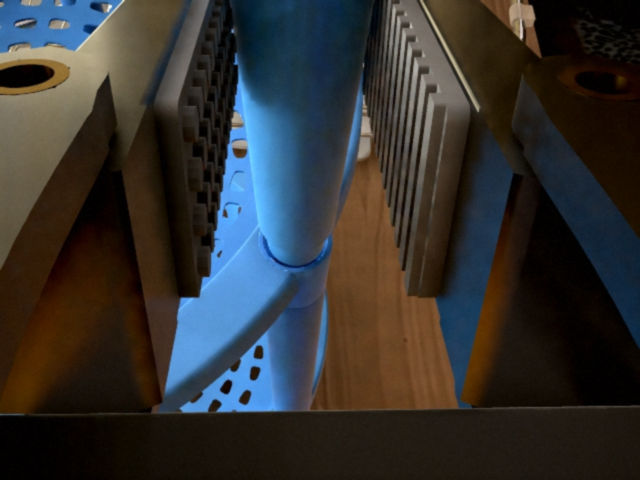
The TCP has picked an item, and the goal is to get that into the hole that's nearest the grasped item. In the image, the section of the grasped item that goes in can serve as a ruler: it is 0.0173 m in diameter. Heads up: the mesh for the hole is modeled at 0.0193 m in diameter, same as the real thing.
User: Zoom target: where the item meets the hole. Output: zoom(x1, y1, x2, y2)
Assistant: zoom(140, 70, 380, 310)
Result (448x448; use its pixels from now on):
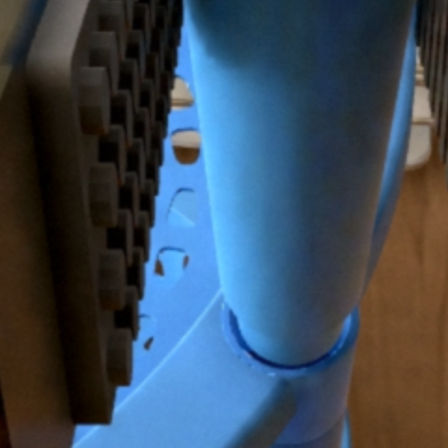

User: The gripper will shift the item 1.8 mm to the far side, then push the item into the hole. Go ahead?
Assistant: Not yet. Tilt the item's top 8.4° to the far side, pivoting on its leading end. Then make that move, and push it straight in.

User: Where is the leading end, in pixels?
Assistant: (291, 315)

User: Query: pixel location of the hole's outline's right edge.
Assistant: (349, 316)

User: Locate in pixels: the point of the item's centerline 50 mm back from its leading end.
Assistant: (294, 177)

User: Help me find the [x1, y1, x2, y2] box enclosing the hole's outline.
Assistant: [230, 264, 349, 368]

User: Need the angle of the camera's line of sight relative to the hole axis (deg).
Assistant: 28.3°

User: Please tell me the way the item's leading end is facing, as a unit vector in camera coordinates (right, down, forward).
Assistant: [-0.04, 0.34, 0.94]

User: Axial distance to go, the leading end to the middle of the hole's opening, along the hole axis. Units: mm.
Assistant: 3.1 mm

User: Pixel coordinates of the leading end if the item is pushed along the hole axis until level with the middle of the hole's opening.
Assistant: (290, 324)

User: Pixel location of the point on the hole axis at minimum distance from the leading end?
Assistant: (290, 305)
